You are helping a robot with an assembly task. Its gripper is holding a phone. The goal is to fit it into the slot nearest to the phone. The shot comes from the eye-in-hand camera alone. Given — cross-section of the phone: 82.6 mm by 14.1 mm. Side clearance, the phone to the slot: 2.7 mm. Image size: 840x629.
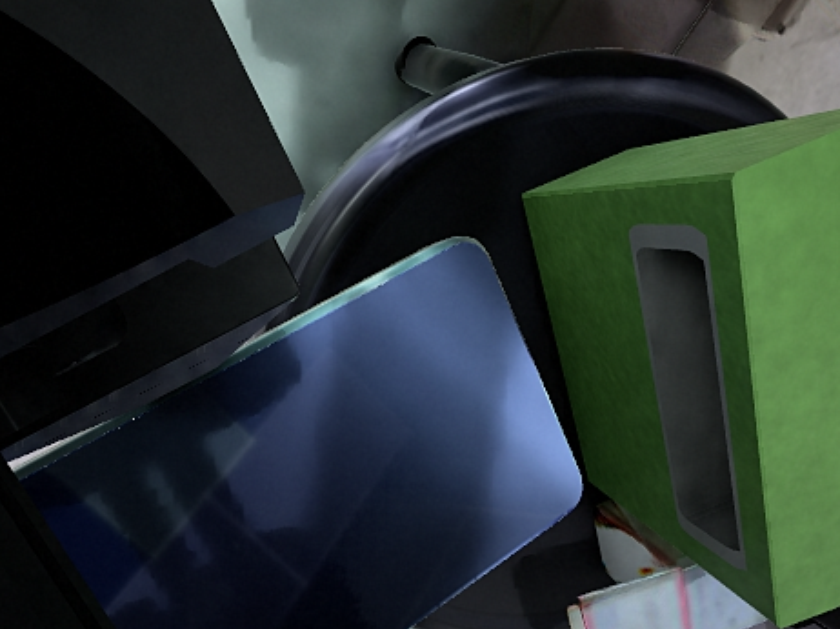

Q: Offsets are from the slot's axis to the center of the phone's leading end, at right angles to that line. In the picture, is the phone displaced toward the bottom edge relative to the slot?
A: No
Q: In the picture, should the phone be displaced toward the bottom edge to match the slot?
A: Yes
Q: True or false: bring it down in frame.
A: True
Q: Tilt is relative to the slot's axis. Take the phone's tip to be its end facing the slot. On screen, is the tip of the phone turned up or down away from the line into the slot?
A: up
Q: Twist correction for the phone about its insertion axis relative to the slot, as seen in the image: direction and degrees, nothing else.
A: clockwise 8°
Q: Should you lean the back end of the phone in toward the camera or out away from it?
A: away
